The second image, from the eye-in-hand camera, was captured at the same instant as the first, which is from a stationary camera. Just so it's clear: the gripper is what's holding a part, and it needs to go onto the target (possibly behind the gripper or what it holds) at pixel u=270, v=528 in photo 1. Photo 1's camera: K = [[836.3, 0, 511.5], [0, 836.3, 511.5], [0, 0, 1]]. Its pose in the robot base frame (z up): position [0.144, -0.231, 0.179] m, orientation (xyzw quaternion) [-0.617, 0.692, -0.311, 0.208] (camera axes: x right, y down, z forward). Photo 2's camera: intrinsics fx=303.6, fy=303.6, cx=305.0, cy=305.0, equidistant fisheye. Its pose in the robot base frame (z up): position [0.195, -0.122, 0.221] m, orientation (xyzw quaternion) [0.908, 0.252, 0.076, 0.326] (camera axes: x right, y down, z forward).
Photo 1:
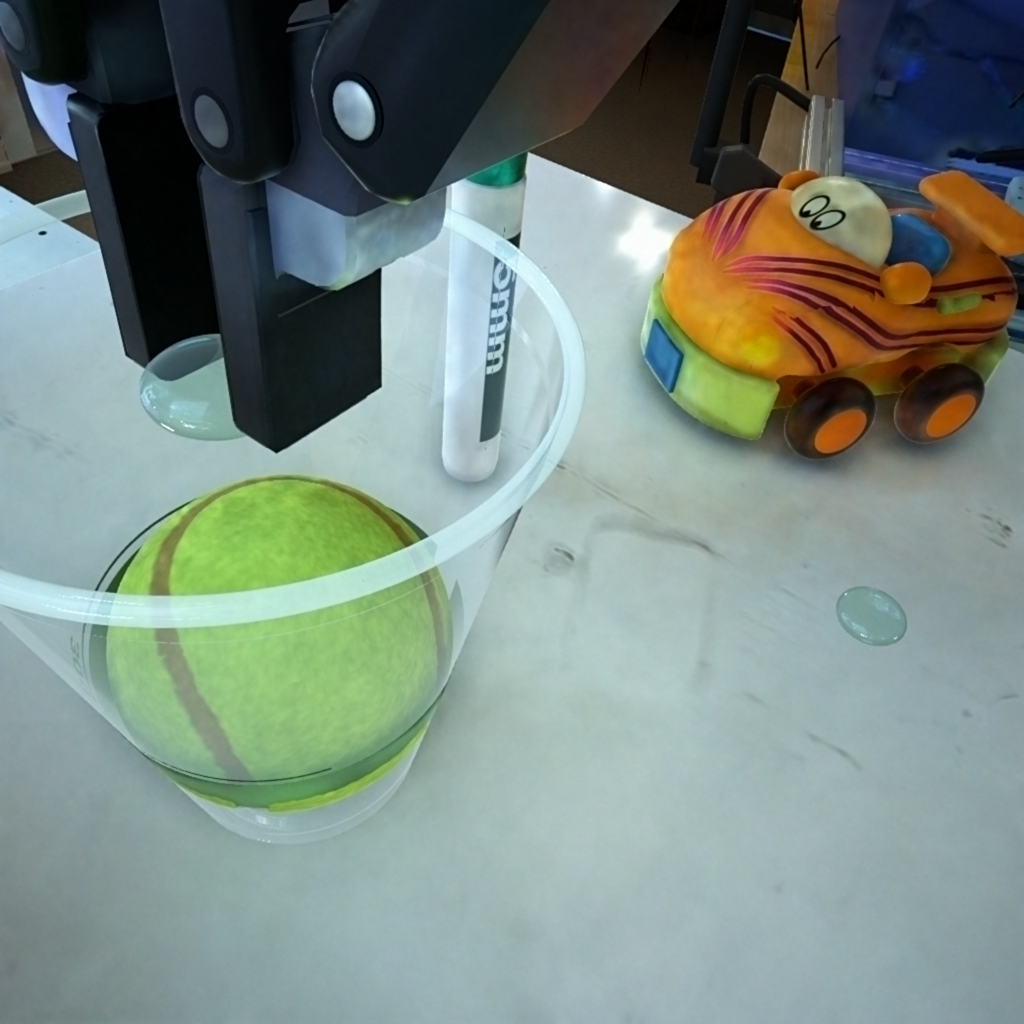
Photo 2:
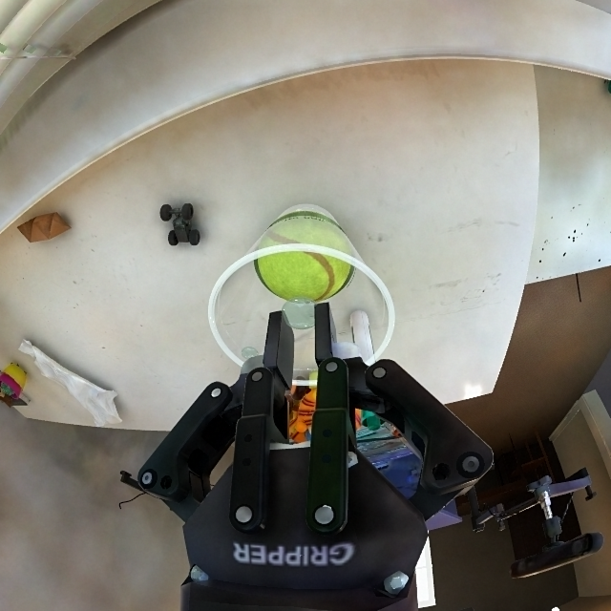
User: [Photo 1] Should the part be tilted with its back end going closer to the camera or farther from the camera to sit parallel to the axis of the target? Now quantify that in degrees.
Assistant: 1° closer

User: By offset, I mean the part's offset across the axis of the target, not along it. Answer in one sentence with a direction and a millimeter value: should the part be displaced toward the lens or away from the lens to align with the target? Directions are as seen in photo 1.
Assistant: It should be displaced 1.3 mm away from the lens.

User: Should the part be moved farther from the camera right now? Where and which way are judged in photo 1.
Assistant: Yes

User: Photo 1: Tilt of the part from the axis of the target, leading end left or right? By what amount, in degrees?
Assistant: 1° left

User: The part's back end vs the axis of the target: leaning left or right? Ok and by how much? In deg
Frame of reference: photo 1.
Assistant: 1° right
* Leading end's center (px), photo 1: (221,403)
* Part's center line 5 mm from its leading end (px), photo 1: (216,374)
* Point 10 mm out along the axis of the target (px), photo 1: (263,486)
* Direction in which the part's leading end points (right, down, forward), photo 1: [-0.11, 0.70, 0.70]
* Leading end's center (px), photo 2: (301,309)
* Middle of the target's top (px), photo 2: (303,284)
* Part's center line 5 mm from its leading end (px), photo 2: (301,316)
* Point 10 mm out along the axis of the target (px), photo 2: (302,294)
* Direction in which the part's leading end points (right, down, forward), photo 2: [0.02, -0.65, 0.76]
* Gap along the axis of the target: 28.9 mm
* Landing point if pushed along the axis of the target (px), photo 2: (303,278)
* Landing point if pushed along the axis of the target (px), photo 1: (248,537)
